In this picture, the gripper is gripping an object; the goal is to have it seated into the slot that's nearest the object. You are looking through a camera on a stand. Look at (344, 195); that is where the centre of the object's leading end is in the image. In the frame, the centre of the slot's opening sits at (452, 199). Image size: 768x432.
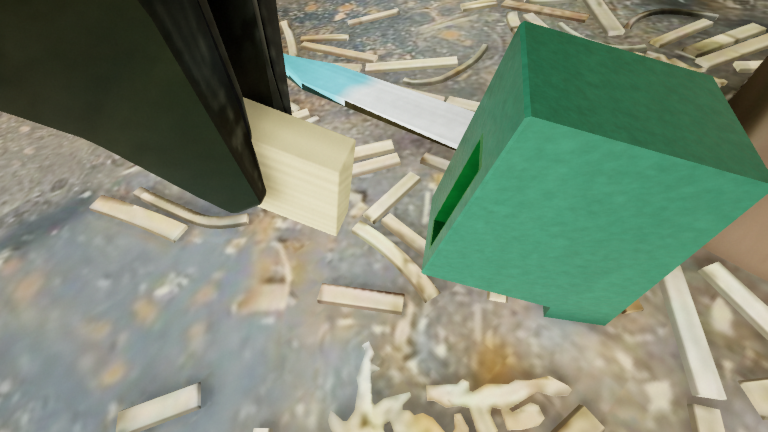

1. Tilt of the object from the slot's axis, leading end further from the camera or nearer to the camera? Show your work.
Leading end at (344, 195)
10 mm back along its center line: (301, 179)
If it were straight, that would be at (299, 183)
The difference has a component of 0.6 px further from the camera
At about 1.06 px/mm, that's 0.6 / 1.06 = 0.6 mm
Its rear end leans asin(0.6 / 10) = 3° that way, so its leading end points nearer to the camera
Final answer: nearer

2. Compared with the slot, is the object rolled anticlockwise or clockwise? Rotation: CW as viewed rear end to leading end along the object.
clockwise

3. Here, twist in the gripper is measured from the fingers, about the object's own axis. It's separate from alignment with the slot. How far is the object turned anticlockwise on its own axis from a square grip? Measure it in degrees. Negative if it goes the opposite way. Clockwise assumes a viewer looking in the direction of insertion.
-7

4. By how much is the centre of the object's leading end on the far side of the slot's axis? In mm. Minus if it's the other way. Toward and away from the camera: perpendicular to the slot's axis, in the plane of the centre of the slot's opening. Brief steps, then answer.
Leading end at (344, 195), slot at (452, 199)
Gap along the axis ≈ 23.5 mm
Pushed straight in, it lands at (450, 224)
Its miss has a component of 4.9 px nearer to the camera
Scale that way ≈ 1.01 px/mm
Offset = 4.9 / 1.01 = 4.9 mm
Final answer: -4.9

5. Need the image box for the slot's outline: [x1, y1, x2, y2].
[430, 138, 480, 246]

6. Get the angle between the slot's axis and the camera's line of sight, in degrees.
78

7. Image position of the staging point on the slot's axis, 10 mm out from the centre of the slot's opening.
(410, 188)

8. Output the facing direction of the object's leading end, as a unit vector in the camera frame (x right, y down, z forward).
[0.93, 0.36, -0.01]
